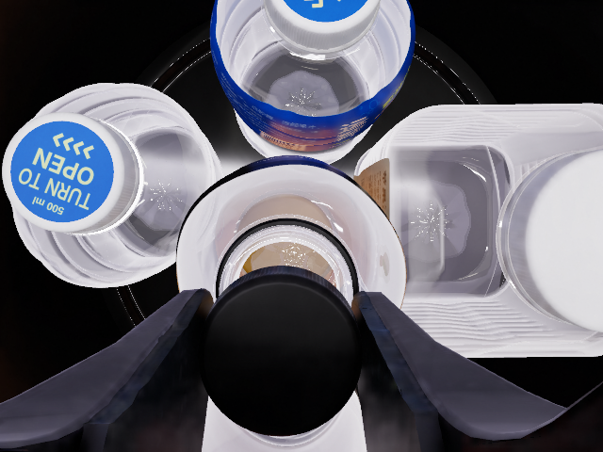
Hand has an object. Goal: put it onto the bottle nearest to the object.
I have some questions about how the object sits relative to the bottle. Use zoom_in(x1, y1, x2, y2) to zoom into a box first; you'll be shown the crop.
zoom_in(110, 122, 440, 452)
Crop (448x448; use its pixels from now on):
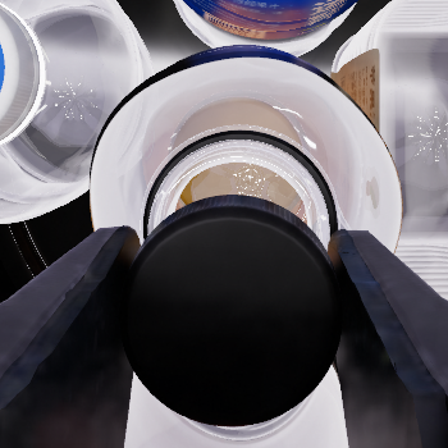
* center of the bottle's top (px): (237, 236)
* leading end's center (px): (232, 299)
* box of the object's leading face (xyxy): [126, 194, 338, 403]
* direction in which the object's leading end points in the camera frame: [0.00, -0.07, 1.00]
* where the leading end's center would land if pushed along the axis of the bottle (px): (233, 294)
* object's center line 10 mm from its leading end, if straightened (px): (230, 313)
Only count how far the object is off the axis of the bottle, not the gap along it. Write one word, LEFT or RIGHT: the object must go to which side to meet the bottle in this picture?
RIGHT
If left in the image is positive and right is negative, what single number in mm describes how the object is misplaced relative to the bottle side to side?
+0.6 mm
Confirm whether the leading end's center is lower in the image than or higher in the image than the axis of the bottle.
lower
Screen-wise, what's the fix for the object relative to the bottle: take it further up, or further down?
Take it further up on the screen.
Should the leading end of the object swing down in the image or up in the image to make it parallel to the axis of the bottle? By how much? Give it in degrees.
3° down
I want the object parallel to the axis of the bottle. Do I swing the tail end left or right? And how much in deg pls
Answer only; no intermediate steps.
0°
